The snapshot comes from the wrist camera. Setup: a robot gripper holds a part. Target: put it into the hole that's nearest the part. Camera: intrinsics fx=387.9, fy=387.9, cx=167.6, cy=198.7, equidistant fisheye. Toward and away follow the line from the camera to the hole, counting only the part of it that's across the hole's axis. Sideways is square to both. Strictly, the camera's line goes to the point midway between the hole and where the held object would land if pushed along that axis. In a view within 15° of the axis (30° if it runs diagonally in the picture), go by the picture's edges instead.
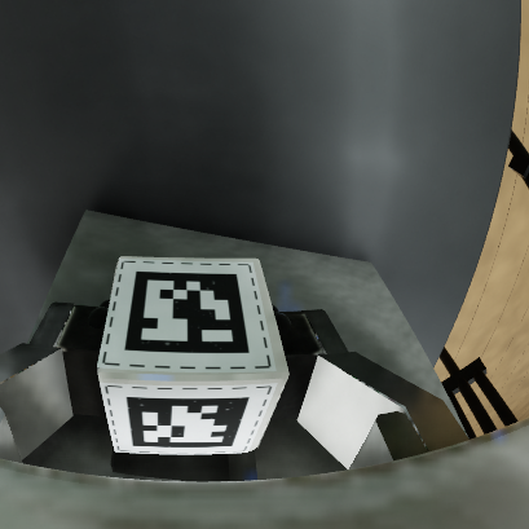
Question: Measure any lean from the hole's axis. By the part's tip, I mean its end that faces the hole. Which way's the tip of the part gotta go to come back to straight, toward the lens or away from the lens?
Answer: Toward

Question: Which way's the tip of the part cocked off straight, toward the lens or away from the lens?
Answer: Away

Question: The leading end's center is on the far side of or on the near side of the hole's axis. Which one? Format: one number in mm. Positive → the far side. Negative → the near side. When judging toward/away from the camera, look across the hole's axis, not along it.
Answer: 3

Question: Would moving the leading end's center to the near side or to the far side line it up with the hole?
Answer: Near side

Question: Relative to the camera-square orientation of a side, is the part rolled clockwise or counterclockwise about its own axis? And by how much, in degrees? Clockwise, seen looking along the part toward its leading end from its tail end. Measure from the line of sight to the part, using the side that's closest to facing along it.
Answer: Counterclockwise, 5°

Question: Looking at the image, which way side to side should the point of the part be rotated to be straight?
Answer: Left

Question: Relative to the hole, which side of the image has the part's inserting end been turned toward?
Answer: Right

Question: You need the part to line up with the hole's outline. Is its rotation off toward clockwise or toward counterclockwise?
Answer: It's off toward counterclockwise.

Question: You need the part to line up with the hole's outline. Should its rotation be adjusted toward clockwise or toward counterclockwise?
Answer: It should be adjusted toward clockwise.

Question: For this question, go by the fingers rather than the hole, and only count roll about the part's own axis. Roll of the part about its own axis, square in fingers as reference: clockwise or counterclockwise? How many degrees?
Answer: Counterclockwise, 1°

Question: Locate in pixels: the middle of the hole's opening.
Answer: (186, 419)

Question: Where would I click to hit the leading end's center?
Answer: (184, 397)

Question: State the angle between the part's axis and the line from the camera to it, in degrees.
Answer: 32°

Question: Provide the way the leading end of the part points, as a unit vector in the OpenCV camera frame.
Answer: [-0.02, 0.87, 0.49]

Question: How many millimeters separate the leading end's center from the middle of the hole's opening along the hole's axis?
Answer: 4 mm

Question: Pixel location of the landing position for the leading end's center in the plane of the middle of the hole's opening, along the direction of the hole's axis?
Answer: (180, 405)

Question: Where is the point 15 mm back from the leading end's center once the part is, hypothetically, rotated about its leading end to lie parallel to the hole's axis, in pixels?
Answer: (201, 357)
